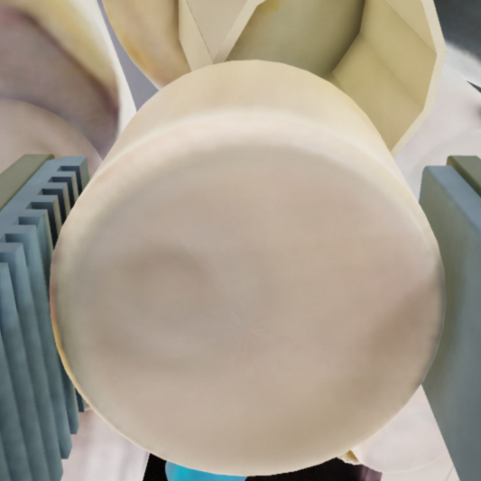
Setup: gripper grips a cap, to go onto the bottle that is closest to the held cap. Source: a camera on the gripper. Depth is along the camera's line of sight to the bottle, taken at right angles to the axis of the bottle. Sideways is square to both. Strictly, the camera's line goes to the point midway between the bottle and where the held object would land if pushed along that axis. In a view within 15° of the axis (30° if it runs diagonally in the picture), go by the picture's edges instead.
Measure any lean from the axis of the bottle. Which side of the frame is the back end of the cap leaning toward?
Left
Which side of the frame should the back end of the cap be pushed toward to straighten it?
Right
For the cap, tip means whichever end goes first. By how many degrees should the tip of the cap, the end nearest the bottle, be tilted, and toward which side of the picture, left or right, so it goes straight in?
4° to the left
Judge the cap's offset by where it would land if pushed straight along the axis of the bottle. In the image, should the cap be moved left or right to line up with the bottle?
Right
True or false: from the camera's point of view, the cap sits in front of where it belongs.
False
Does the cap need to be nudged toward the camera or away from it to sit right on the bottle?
Toward it
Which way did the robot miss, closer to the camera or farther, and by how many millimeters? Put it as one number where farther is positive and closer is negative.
+4.3 mm
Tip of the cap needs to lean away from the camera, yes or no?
No
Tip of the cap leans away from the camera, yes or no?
Yes
